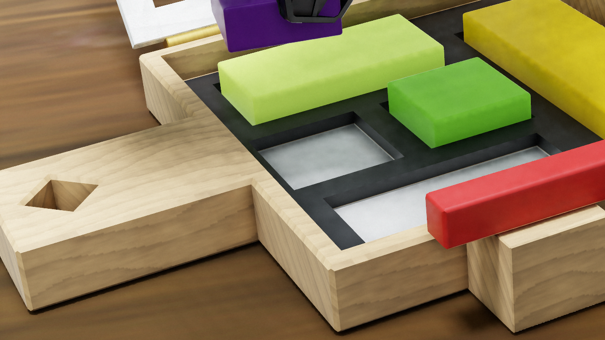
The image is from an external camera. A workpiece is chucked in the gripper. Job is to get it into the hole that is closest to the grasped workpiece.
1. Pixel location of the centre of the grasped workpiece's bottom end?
(275, 23)
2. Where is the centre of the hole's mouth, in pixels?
(324, 148)
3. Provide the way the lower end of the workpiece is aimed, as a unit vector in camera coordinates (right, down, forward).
[0.09, 0.88, 0.46]
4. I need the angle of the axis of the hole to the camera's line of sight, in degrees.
62
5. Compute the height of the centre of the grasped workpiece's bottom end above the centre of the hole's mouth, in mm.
34.4
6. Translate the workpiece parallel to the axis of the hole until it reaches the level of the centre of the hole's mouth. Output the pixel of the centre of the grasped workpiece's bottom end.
(290, 149)
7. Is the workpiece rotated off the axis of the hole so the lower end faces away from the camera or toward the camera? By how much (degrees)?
1° toward
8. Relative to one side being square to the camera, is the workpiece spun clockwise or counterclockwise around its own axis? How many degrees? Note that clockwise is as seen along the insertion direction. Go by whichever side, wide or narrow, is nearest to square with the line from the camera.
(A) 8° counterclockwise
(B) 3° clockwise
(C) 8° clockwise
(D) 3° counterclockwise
A
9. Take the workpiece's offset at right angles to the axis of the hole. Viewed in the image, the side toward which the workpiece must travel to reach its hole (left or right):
Right
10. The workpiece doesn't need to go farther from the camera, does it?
No, it doesn't.
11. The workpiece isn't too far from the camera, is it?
Yes, it is.
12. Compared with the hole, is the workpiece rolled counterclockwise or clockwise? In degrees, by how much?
12° clockwise
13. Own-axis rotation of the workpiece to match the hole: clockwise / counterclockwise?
Counterclockwise
